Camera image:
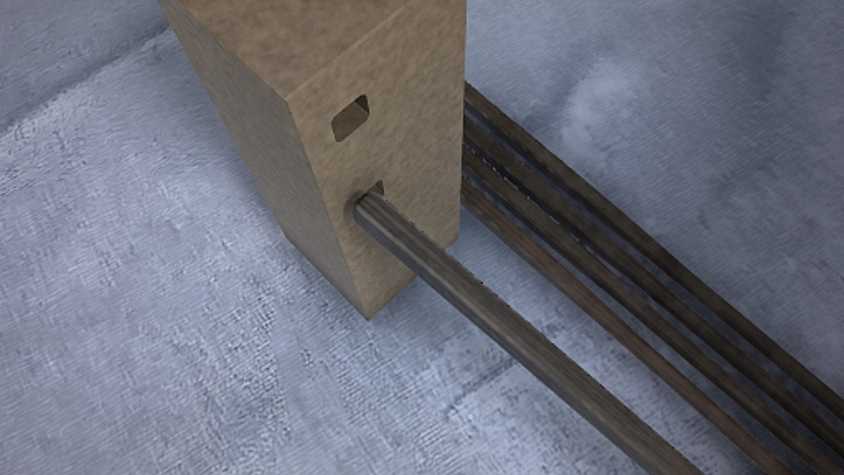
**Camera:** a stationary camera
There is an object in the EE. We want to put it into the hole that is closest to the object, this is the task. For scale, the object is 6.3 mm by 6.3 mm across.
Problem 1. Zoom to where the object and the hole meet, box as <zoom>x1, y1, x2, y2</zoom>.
<zoom>260, 80, 450, 270</zoom>
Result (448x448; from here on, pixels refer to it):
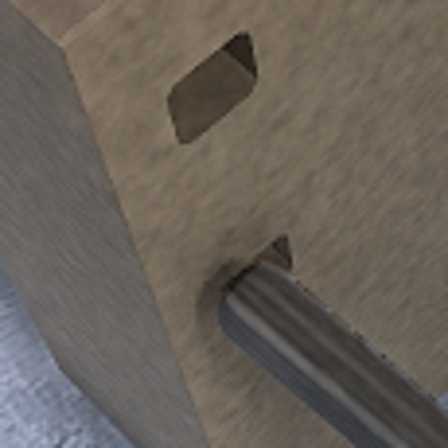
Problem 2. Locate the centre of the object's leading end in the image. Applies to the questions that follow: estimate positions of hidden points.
(232, 283)
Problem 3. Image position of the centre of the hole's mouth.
(257, 278)
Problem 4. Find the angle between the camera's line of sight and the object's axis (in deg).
83
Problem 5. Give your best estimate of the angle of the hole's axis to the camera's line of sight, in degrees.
67
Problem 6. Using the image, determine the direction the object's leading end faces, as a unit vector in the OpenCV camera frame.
[-0.76, -0.65, 0.02]
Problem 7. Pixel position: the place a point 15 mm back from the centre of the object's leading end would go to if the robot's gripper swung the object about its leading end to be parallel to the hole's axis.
(351, 396)
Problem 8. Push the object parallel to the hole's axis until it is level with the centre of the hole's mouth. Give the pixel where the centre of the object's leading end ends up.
(208, 260)
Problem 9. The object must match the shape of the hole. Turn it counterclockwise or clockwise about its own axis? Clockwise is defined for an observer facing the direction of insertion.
counterclockwise
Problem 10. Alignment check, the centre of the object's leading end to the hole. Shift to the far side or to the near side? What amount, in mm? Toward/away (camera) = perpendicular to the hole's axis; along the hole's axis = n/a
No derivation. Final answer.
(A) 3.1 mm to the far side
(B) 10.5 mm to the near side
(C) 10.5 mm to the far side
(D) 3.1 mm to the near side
C
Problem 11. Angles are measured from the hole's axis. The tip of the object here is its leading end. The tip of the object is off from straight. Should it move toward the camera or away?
away
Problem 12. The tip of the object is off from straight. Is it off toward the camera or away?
toward
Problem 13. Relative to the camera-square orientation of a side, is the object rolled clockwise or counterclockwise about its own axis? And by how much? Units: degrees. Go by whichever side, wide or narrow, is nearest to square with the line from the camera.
25° clockwise
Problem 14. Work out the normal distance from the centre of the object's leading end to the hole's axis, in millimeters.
10.7
